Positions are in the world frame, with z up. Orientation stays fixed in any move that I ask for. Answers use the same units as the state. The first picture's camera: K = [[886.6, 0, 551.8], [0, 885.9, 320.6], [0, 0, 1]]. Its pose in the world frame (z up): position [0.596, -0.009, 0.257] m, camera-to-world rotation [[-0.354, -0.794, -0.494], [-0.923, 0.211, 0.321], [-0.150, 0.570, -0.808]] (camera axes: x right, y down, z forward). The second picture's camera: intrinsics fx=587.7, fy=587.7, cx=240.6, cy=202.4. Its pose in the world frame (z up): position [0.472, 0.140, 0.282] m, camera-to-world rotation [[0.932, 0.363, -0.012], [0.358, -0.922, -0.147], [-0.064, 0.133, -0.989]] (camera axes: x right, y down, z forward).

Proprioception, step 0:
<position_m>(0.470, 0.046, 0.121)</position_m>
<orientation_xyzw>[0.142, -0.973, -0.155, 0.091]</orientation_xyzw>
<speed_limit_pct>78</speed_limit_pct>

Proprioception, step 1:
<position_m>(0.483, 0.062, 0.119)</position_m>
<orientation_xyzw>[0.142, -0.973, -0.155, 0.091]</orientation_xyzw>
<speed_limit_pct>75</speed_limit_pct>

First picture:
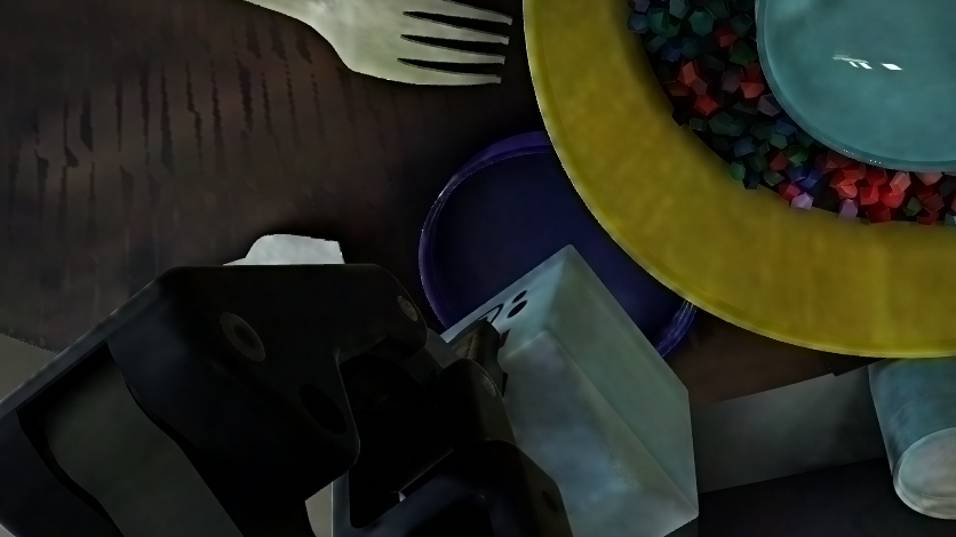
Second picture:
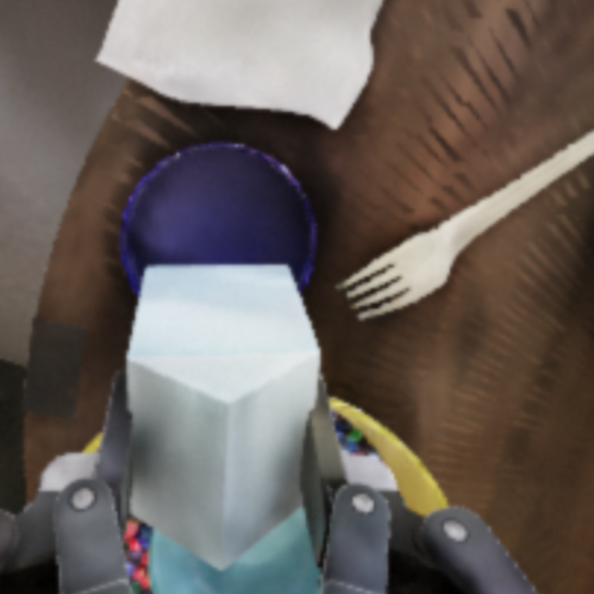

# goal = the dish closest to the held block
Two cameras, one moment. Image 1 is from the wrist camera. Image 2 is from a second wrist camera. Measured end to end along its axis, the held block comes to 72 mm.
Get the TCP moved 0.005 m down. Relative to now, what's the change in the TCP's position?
(0.000, 0.000, -0.005)
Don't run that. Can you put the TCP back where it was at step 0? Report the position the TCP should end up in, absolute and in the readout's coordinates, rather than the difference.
(0.470, 0.046, 0.121)
